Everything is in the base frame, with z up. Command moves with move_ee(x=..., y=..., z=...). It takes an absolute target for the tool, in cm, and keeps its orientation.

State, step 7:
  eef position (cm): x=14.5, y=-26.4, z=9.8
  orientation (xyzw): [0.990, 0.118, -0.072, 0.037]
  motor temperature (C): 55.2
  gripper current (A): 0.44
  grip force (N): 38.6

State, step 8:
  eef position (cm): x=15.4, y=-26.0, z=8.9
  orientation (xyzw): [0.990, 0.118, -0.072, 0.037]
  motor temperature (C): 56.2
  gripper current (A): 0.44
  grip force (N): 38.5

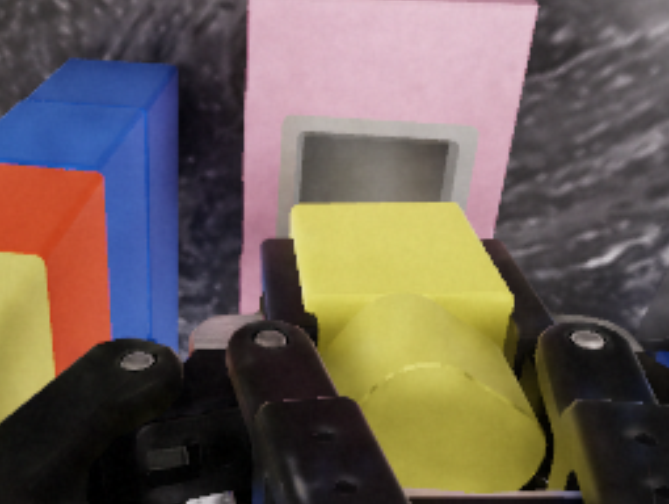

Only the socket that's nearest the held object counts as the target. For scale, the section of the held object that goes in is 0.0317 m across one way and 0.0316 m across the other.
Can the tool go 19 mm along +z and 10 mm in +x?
move_ee(x=16.4, y=-26.0, z=10.8)

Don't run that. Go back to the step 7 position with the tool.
move_ee(x=14.5, y=-26.4, z=9.8)
